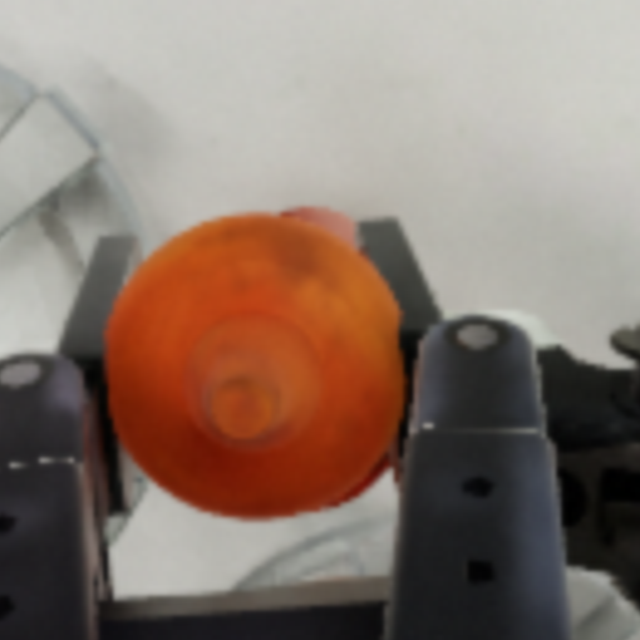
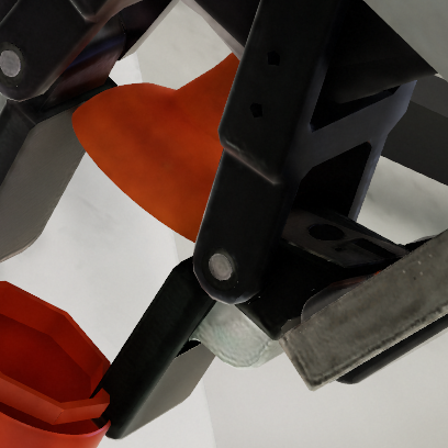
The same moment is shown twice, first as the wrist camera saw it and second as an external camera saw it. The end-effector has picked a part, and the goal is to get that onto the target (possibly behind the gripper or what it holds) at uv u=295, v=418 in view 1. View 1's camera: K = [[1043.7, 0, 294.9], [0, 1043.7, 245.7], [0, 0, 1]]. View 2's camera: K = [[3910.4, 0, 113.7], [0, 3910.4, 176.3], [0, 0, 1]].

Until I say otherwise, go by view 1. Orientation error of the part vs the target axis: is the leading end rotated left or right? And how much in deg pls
Left, 1°
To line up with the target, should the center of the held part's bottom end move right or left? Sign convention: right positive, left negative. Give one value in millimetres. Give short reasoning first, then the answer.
Leading end at (256, 365), target at (295, 418)
Gap along the axis ≈ 26.9 mm
Pushed straight on, it lands at (257, 308)
Its miss has a component of 32.8 px left
Scale that way ≈ 7.04 px/mm
Offset = 32.8 / 7.04 = 4.7 mm
=> 4.7
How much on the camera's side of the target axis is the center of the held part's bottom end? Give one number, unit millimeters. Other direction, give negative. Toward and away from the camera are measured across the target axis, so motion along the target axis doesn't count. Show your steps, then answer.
View 1: leading end at (256, 365), target at (295, 418)
View 2: leading end at (160, 184), target at (34, 344)
Let g be the gap along the axis, d the offset away from view 1's camera, and s the offset to the right in view 1
s ≈ -4.7 mm
In view 1 it looks -6.3 mm out along the axis: 0.35 g + 0.94 d + 0.04 s = -6.3
In view 2 it looks 31.8 mm out along the axis: 0.87 g - 0.45 d - 0.18 s = 31.8
Solving: g = 27.0 mm, d = -16.6 mm
=> 16.6
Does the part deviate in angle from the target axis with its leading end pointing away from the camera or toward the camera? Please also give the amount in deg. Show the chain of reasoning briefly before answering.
Leading end at (256, 365)
20 mm back along its center line: (256, 393)
If it were straight, that would be at (255, 427)
The difference has a component of 33.6 px toward the camera
At about 9.9 px/mm, that's 33.6 / 9.9 = 3.4 mm
Its tail end leans asin(3.4 / 20) = 10° that way, so its leading end points away from the camera
=> Away, 10°
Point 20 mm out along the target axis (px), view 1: (299, 474)
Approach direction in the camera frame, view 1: [-0.03, -0.19, 0.98]
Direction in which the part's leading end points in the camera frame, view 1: [-0.04, -0.02, 1.00]
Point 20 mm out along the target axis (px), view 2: (99, 250)
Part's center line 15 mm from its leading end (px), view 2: (219, 113)
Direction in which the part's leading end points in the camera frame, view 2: [-0.61, 0.73, 0.30]
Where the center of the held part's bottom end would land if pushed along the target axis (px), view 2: (72, 307)
